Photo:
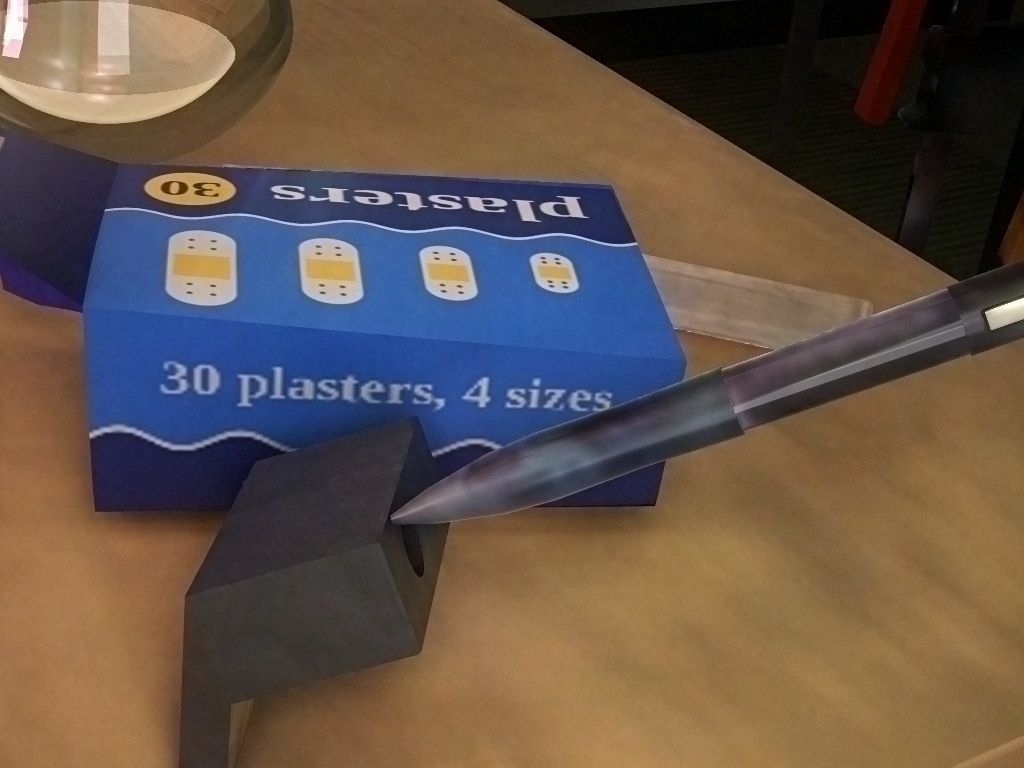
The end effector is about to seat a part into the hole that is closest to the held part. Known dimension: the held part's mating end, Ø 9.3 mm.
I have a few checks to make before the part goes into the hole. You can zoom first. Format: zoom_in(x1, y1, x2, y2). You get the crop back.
zoom_in(330, 390, 650, 710)
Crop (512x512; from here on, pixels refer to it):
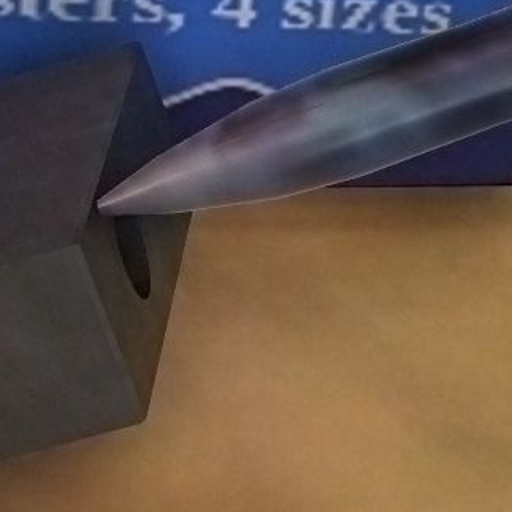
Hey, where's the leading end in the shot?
(100, 207)
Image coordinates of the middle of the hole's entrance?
(132, 247)
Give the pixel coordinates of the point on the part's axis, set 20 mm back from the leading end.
(311, 134)
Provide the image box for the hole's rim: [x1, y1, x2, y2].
[113, 196, 150, 299]
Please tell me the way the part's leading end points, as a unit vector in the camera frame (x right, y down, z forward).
[-0.93, 0.33, 0.18]
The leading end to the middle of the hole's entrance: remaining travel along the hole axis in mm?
1 mm
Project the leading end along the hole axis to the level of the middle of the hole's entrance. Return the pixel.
(94, 209)
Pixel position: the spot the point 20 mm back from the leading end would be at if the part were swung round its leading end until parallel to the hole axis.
(316, 147)
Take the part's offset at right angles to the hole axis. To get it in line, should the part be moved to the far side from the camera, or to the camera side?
To the far side from the camera, 10 mm.
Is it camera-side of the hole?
Yes.
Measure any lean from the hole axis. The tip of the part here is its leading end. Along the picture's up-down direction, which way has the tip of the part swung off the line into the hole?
Downward
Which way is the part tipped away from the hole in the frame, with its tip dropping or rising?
dropping
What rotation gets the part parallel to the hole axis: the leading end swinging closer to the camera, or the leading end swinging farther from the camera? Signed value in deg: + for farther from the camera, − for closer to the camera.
-1.5
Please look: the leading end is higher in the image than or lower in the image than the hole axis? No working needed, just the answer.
Higher
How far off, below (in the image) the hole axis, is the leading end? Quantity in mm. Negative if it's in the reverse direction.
-4
